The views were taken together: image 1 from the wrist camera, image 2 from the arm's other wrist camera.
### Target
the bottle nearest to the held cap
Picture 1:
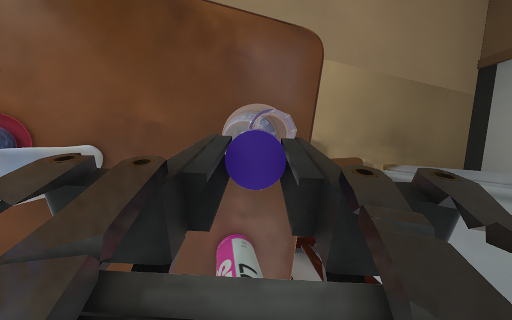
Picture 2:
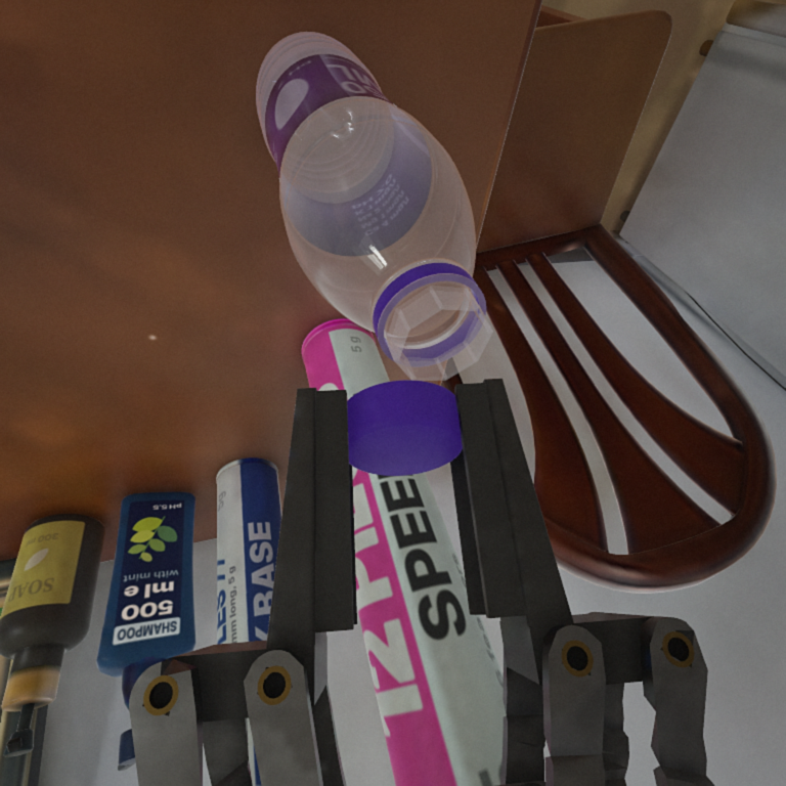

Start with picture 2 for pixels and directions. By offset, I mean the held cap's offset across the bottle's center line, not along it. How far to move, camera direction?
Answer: 10.9 mm toward the camera.
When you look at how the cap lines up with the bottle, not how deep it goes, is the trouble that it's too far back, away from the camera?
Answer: Yes
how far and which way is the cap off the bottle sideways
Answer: 18.1 mm left
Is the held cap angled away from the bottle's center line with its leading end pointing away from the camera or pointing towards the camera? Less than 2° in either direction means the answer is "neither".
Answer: towards
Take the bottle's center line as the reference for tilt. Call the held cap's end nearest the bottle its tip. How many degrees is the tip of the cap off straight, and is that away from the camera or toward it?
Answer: 4°, toward the camera
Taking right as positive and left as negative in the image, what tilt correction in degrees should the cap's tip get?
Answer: -14°
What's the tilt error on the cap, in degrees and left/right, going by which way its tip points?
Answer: 14° right
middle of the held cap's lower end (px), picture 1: [255, 157]
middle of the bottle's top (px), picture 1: [276, 131]
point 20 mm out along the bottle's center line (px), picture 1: [287, 127]
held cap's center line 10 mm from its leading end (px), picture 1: [255, 160]
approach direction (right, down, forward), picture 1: [-0.19, -0.05, 0.98]
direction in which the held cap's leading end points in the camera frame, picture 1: [0.02, -0.18, 0.98]
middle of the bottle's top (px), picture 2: [444, 346]
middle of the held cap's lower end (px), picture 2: [400, 414]
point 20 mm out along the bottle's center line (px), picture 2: [474, 401]
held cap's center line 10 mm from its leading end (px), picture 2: [403, 446]
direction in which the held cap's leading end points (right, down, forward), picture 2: [-0.07, -0.83, 0.55]
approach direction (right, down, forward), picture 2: [-0.27, -0.72, 0.64]
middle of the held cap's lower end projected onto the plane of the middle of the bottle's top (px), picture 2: [394, 397]
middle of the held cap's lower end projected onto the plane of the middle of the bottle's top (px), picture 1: [253, 157]
